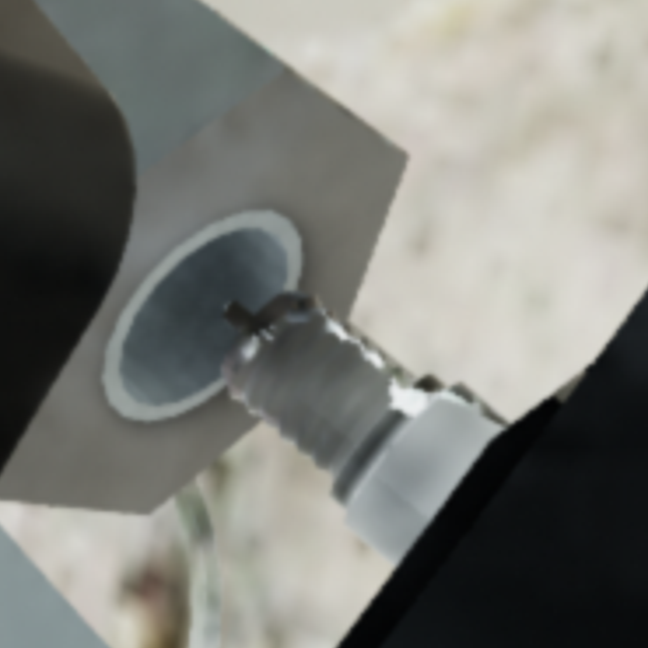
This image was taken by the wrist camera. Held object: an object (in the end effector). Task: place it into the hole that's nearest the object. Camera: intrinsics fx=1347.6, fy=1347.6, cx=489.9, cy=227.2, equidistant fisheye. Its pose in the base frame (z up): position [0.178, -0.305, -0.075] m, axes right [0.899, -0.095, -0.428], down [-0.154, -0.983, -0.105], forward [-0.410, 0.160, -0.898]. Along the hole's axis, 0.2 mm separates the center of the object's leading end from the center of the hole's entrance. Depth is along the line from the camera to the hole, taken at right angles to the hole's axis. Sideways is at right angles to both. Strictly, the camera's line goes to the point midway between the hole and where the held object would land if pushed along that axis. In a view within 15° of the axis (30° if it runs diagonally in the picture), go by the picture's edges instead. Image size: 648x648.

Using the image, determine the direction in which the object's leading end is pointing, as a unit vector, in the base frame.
[-0.68, 0.70, 0.23]
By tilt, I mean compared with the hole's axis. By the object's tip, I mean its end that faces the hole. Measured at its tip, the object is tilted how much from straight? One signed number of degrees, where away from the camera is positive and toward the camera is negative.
-14°
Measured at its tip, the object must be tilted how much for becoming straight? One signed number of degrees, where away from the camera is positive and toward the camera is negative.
+14°
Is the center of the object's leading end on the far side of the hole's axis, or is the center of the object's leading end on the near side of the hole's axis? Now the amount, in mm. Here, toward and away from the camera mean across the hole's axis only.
Far side, 0.7 mm
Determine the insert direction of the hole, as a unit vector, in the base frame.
[-0.74, 0.67, 0.00]
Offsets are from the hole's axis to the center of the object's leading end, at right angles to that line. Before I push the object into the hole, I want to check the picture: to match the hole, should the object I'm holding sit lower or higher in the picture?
lower
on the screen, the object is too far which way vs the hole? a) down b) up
b
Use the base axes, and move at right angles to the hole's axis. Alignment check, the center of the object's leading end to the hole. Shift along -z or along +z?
+z
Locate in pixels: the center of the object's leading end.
(225, 305)
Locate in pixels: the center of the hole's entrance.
(206, 319)
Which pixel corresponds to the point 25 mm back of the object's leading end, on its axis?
(413, 462)
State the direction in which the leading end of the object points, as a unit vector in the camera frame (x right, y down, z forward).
[-0.78, -0.60, 0.18]
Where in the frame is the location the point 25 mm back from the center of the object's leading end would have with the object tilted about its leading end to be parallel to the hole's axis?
(397, 458)
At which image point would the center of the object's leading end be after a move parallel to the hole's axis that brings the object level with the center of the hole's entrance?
(224, 304)
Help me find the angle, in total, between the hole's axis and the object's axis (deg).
14 deg
